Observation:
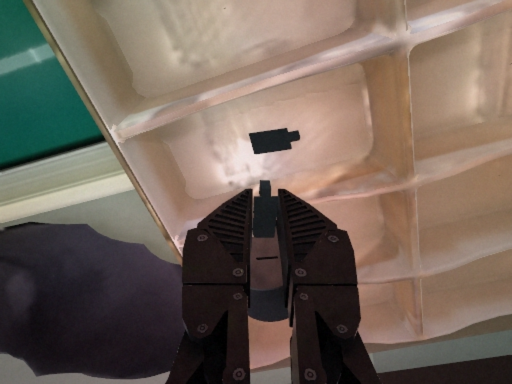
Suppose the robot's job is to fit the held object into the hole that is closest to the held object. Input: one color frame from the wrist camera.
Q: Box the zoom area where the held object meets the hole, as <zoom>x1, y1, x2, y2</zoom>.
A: <zoom>200, 150, 340, 290</zoom>
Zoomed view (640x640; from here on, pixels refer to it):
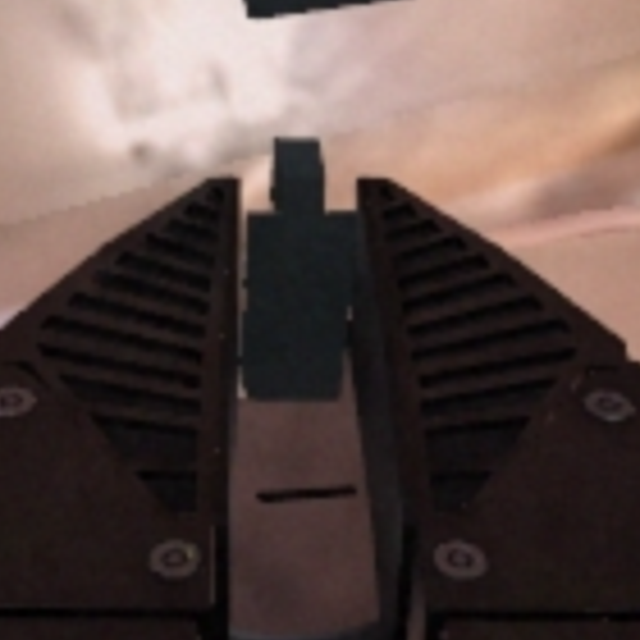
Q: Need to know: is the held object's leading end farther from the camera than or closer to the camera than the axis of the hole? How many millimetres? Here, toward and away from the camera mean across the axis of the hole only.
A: farther, 0.2 mm
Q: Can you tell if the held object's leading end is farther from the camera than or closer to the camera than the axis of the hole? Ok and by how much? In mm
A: farther, 0.2 mm
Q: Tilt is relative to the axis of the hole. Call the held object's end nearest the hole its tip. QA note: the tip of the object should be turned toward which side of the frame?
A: Right
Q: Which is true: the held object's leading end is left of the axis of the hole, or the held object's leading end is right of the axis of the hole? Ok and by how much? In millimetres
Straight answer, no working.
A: right, 0.1 mm
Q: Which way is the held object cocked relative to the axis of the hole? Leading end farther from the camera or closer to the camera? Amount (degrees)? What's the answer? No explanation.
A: farther, 2 deg
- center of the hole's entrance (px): [306, 494]
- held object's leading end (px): [291, 402]
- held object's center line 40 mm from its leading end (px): [302, 153]
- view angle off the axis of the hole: 47 deg
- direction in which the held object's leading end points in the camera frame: [-0.02, 0.85, 0.52]
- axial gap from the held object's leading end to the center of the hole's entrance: 17.0 mm
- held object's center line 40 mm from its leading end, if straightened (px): [247, 153]
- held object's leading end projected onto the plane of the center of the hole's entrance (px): [307, 493]
